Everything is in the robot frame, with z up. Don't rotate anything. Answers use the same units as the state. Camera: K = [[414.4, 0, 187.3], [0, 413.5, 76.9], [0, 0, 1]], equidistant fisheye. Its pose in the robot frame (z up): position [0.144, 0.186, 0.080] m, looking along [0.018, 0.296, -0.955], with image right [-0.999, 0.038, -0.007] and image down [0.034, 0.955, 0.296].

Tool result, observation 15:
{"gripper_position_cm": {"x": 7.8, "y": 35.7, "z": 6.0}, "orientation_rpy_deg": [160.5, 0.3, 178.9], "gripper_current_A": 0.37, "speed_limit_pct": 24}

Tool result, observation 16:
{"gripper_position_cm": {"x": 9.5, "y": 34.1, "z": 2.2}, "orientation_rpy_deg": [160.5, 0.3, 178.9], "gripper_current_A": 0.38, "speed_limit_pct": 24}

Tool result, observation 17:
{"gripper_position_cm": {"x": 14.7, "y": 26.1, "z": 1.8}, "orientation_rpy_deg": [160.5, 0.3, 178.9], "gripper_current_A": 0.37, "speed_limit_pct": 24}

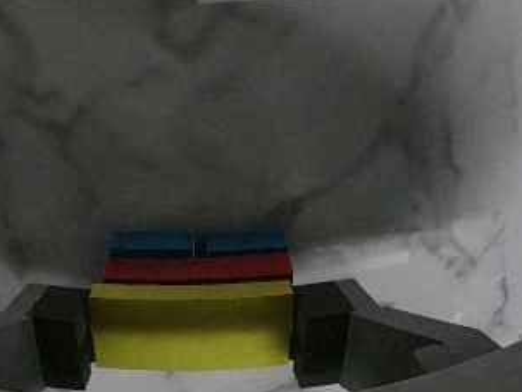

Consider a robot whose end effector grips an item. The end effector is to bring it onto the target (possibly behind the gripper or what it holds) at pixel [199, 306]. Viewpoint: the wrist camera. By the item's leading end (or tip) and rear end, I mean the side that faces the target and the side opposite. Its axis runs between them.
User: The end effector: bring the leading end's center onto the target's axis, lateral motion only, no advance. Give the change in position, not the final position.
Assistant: {"x": -0.2, "y": 0.1, "z": 0.0}
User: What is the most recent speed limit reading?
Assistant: 24%
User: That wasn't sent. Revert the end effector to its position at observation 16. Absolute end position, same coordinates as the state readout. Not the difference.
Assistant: {"x": 9.5, "y": 34.1, "z": 2.2}
